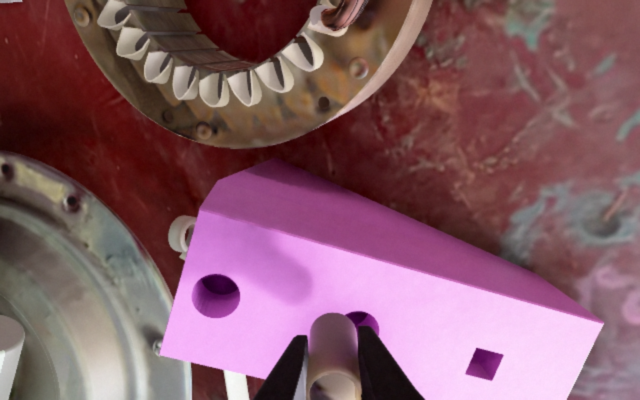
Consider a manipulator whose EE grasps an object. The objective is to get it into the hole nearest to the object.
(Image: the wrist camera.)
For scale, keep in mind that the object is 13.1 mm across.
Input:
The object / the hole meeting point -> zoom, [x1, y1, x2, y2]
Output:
[240, 220, 420, 400]
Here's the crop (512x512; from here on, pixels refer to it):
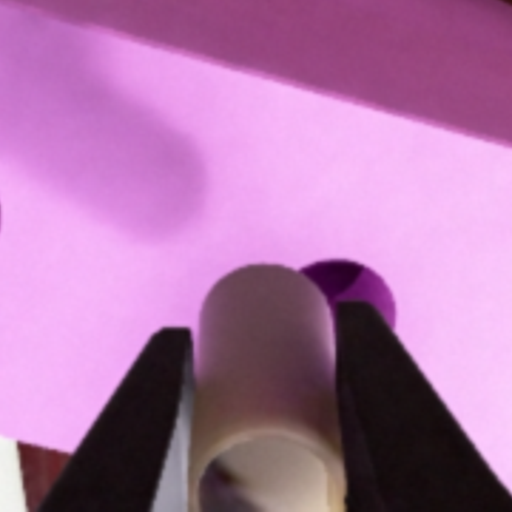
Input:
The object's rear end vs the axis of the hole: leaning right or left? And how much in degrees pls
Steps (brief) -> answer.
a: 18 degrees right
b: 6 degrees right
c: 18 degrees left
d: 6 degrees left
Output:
Leading end at (265, 323)
20 mm back along its center line: (266, 446)
If it were straight, that would be at (293, 447)
The difference has a component of 25.7 px left
At about 11.96 px/mm, that's 25.7 / 11.96 = 2.1 mm
Its rear end leans asin(2.1 / 20) = 6° that way, so its leading end points right
Final answer: d
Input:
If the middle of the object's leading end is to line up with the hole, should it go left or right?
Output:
Right
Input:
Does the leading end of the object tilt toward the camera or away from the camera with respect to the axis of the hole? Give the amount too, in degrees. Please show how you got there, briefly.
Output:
Leading end at (265, 323)
20 mm back along its center line: (266, 446)
If it were straight, that would be at (293, 447)
The difference has a component of 7.6 px toward the camera
At about 10.41 px/mm, that's 7.6 / 10.41 = 0.7 mm
Its rear end leans asin(0.7 / 20) = 2° that way, so its leading end points away from the camera
Final answer: Away, 2 degrees
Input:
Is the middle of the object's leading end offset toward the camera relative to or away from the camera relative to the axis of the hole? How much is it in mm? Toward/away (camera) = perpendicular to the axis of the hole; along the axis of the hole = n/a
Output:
Toward, 9.8 mm
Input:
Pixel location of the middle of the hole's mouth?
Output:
(332, 318)
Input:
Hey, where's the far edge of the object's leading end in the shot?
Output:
(281, 381)
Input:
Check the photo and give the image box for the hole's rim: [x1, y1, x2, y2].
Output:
[267, 259, 396, 376]
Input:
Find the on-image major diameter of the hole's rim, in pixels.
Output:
130 px
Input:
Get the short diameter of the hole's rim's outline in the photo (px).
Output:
116 px
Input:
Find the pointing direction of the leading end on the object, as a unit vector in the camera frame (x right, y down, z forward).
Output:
[0.02, -0.23, 0.97]
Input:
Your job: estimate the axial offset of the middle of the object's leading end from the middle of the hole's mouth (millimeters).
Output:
13.4 mm
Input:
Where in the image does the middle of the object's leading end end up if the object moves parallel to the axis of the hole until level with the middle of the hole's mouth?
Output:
(250, 258)
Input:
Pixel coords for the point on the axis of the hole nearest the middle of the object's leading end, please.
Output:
(354, 387)
